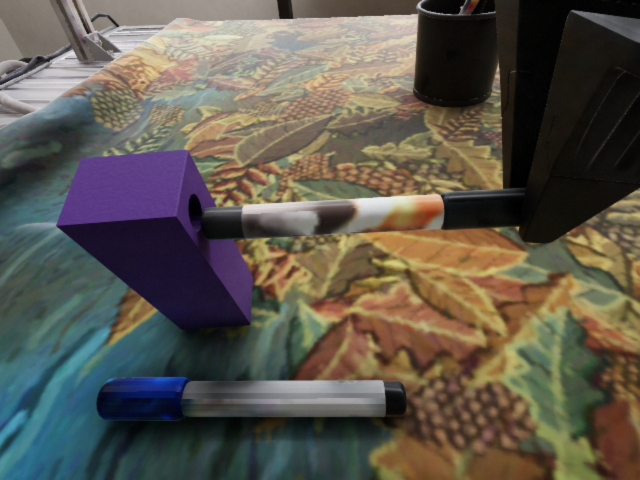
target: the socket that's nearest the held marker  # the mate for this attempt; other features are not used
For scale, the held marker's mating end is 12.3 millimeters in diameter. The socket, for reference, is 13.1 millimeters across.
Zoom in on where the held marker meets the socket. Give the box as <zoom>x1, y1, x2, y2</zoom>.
<zoom>180, 120, 350, 290</zoom>
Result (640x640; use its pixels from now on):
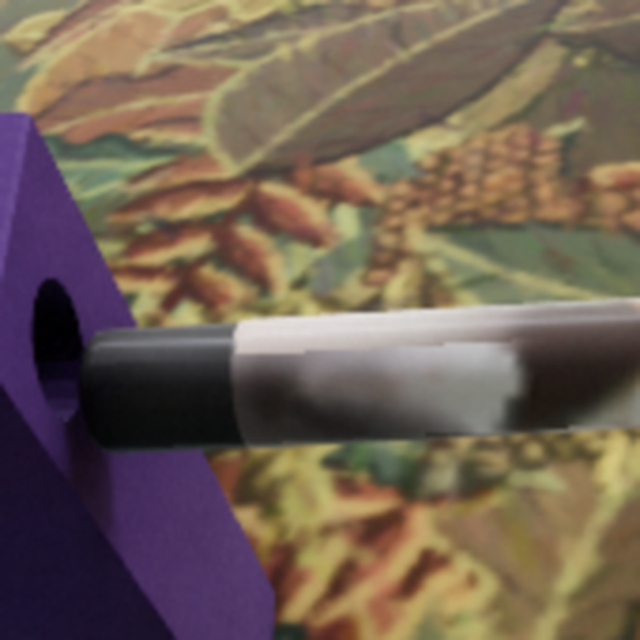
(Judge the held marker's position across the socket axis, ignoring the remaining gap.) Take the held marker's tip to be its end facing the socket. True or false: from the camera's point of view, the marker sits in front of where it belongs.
False
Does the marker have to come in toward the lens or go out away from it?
in
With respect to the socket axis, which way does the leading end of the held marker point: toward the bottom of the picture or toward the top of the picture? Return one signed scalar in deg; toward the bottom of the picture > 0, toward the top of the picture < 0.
-1.3
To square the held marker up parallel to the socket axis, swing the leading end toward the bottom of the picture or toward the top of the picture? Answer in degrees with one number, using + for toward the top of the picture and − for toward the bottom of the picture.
-1.3
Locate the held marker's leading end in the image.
x=91, y=392
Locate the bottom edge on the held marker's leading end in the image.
x=96, y=453
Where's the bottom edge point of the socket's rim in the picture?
x=66, y=419
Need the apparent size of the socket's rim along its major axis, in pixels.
142 px
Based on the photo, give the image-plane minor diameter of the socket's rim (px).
50 px
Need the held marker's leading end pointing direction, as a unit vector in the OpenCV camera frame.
[-1.00, 0.05, 0.03]
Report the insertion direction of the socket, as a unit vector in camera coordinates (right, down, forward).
[-1.00, 0.07, 0.04]
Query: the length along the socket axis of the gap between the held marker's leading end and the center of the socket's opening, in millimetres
1.3 mm
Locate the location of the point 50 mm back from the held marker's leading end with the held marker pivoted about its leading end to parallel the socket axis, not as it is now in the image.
x=612, y=352
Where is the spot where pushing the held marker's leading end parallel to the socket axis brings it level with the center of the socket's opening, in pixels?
x=78, y=393
